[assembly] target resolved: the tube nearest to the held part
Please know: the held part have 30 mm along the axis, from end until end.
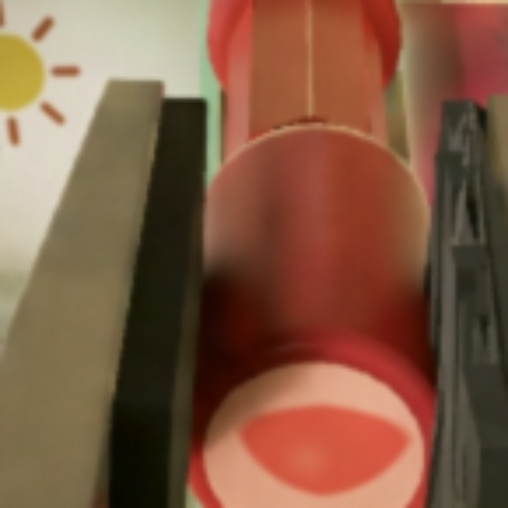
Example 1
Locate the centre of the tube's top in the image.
x=307, y=190
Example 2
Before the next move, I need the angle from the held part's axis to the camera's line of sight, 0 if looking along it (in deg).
28.7
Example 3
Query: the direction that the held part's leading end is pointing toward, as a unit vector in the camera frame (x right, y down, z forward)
[0.06, -0.44, 0.90]
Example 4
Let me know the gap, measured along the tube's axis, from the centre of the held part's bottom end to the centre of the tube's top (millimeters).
9
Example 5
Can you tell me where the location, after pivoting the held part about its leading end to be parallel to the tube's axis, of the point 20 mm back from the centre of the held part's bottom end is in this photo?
x=318, y=373
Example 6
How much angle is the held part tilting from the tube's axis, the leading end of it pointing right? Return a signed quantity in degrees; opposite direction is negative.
0.8
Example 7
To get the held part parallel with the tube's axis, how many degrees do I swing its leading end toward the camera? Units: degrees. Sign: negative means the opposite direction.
0.6
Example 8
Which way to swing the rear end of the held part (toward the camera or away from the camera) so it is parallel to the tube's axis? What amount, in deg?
0.6° away
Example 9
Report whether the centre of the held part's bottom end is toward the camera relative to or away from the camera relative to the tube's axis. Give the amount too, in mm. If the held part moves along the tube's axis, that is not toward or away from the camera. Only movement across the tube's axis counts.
2 mm toward
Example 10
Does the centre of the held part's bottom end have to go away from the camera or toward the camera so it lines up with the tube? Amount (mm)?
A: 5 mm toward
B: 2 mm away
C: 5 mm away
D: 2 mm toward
B
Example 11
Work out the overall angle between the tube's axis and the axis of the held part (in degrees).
1.0
